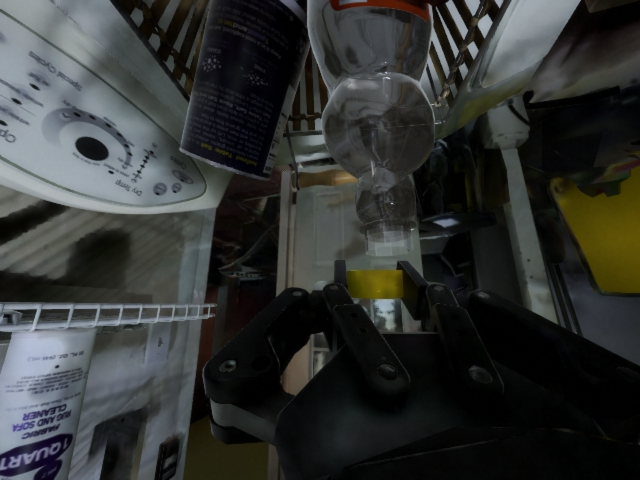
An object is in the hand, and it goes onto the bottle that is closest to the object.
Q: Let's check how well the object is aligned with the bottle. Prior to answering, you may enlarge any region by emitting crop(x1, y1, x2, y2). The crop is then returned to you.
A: crop(310, 210, 440, 340)
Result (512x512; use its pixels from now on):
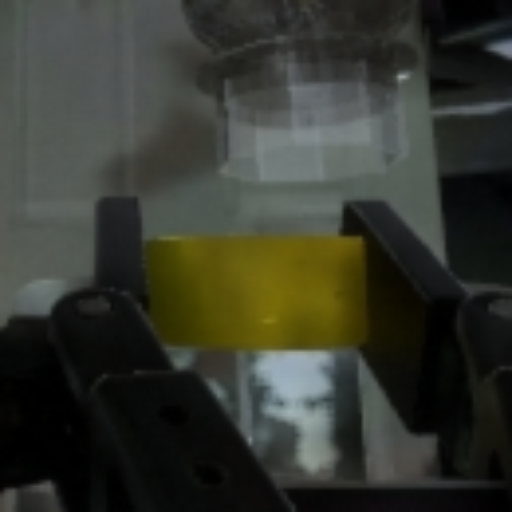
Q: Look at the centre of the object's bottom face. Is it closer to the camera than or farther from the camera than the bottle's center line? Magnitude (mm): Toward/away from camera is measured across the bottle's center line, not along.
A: Hard to tell from this view: somewhere between 6 mm closer and 7 mm farther. A closer look or another angle would help.
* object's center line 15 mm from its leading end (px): (254, 335)
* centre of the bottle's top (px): (310, 165)
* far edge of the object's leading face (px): (254, 243)
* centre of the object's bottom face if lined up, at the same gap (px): (315, 233)
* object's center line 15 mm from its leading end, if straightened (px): (256, 335)
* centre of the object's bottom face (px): (251, 239)
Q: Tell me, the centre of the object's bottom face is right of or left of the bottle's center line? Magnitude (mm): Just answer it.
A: left, 10 mm
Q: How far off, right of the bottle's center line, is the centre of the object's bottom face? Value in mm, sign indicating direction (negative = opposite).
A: -10
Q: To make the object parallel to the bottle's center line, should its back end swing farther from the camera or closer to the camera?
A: closer
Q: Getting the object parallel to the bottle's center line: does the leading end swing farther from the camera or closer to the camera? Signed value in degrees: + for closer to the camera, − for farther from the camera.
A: -6.1
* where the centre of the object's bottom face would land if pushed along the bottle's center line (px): (247, 174)
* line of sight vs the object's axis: 87.9 deg
